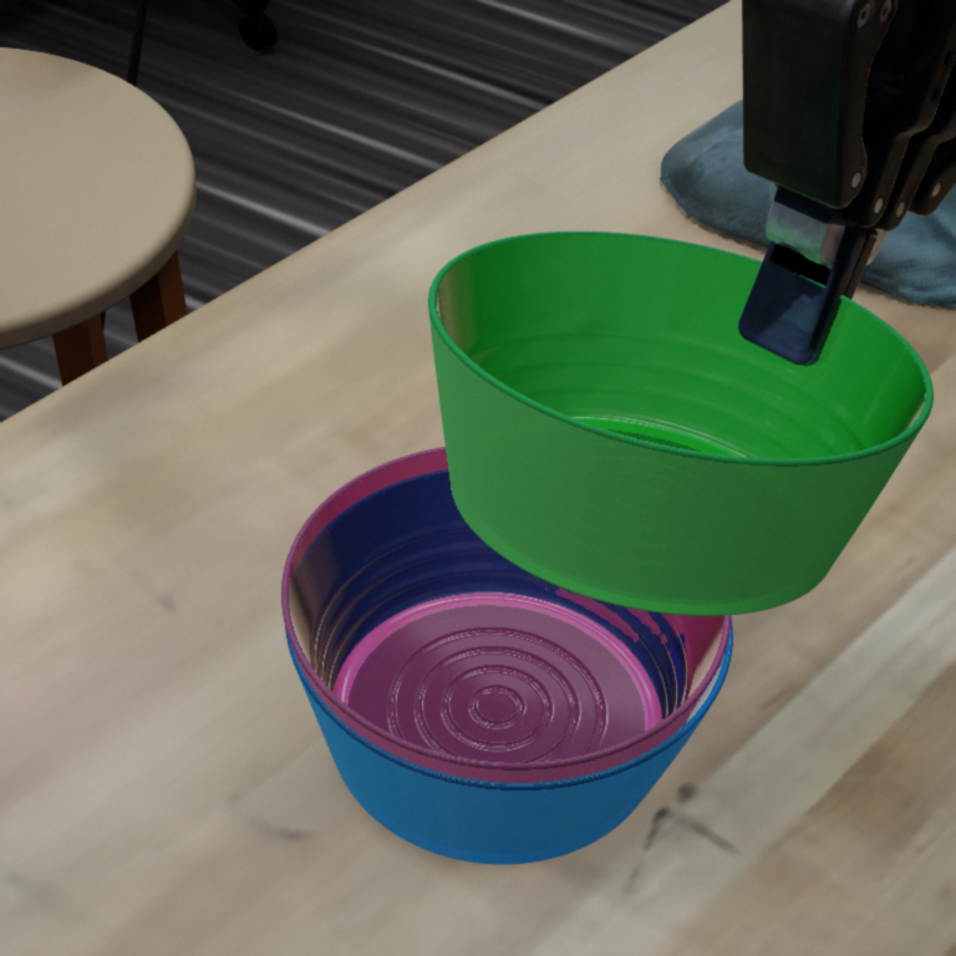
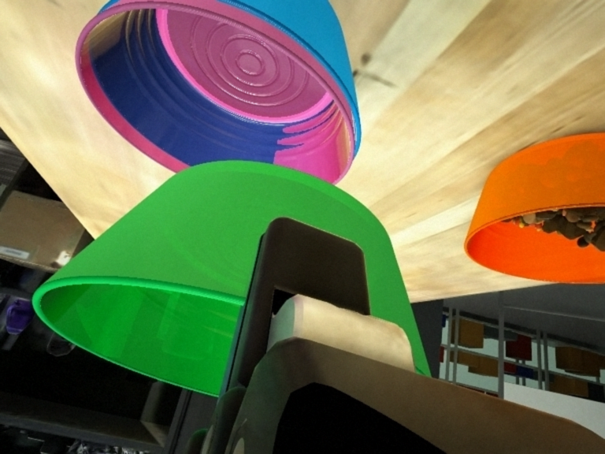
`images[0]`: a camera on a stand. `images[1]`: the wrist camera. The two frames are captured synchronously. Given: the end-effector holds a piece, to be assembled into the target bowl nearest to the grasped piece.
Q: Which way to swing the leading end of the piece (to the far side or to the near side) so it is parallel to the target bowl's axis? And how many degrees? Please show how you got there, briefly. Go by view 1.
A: Leading end at (640, 516)
50 mm back along its center line: (684, 332)
If it were straight, that would be at (664, 356)
The difference has a component of 31.9 px to the far side
At about 2.68 px/mm, that's 31.9 / 2.68 = 11.9 mm
Its tail end leans asin(11.9 / 50) = 14° that way, so its leading end points to the near side
=> far side, 14°

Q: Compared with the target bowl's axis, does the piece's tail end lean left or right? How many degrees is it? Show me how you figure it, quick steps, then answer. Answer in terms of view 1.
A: Leading end at (640, 516)
50 mm back along its center line: (684, 332)
If it were straight, that would be at (664, 356)
The difference has a component of 19.0 px right
At about 4.36 px/mm, that's 19.0 / 4.36 = 4.4 mm
Its tail end leans asin(4.4 / 50) = 5° that way, so its leading end points left
=> right, 5°

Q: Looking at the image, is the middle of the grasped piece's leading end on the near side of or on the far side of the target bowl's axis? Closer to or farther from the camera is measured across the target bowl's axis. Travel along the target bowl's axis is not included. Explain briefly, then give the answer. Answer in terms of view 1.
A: View 1: leading end at (640, 516), target bowl at (505, 591)
View 2: leading end at (273, 246), target bowl at (222, 135)
Let g be the gap along the axis, d the offset away from view 1's camera, and s the offset to the right in view 1
s ≈ 31.8 mm
In view 1 it looks 21.2 mm out along the axis: 0.7 g + 0.71 d - 0.03 s = 21.2
In view 2 it looks 32.9 mm out along the axis: 0.85 g - 0.42 d - 0.33 s = 32.9
Solving: g = 44.7 mm, d = -12.9 mm
=> near side

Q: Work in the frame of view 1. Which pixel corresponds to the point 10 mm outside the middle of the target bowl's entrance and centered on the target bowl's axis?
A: (507, 564)

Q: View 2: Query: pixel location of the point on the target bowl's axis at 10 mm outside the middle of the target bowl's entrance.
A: (215, 154)

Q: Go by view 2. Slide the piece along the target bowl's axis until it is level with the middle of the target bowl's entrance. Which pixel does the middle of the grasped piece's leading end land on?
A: (296, 155)

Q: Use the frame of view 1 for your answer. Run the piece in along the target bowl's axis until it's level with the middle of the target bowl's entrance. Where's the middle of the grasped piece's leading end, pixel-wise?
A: (621, 642)
